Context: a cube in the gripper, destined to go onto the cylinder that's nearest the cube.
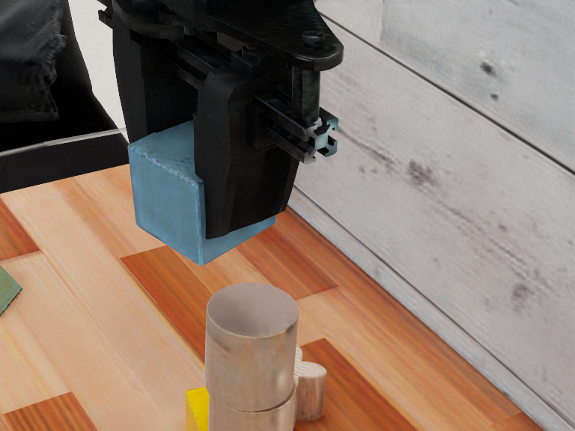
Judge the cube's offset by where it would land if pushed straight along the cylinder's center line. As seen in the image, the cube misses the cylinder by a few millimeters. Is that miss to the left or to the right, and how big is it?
To the left, 15 mm
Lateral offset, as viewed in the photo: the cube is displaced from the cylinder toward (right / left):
Left
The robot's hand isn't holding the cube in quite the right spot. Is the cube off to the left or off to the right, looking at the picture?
It's off to the left.
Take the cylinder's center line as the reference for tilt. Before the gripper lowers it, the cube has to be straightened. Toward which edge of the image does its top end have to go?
Right
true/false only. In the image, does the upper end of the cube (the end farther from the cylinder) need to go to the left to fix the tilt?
false
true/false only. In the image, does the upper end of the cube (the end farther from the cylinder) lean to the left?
true
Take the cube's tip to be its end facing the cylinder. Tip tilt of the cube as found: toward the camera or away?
As found, the tip is tilted 3° away from the camera.
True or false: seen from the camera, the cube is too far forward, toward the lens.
True
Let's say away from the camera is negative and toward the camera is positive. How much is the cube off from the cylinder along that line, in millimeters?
+4 mm
